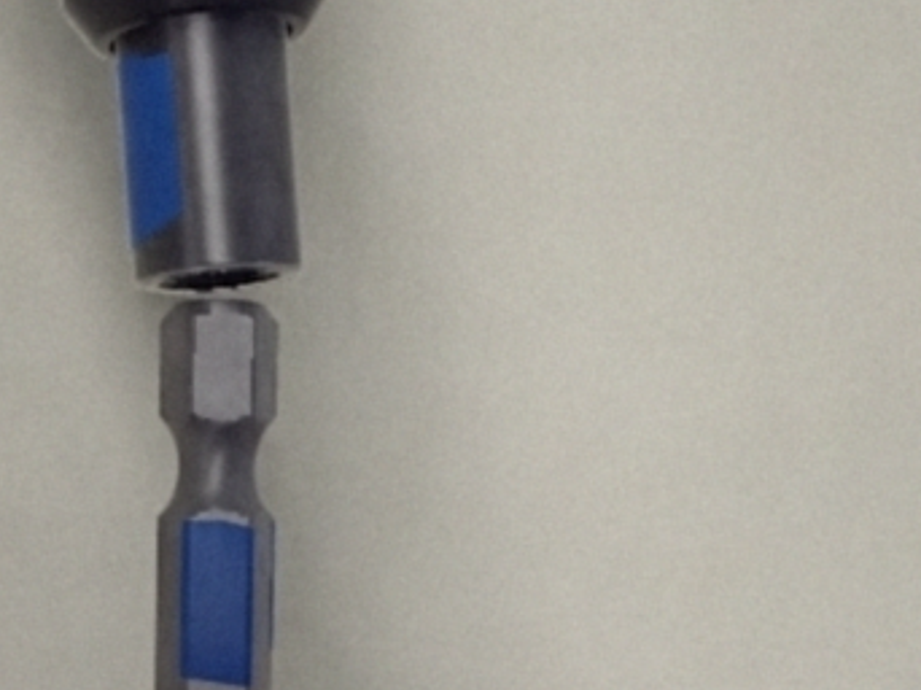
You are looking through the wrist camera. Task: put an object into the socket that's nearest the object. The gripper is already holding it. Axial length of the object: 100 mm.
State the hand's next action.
Tilt the object's back end 5° right, pivoting on its leading end. Move the object 0.002 m away from the camera. Then guide it straight in.
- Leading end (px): (219, 303)
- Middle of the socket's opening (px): (218, 280)
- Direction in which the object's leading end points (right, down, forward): [0.01, -1.00, -0.07]
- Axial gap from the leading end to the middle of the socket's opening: 0.002 m
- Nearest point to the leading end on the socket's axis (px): (220, 306)
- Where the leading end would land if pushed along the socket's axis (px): (217, 276)
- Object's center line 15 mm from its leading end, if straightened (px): (238, 555)
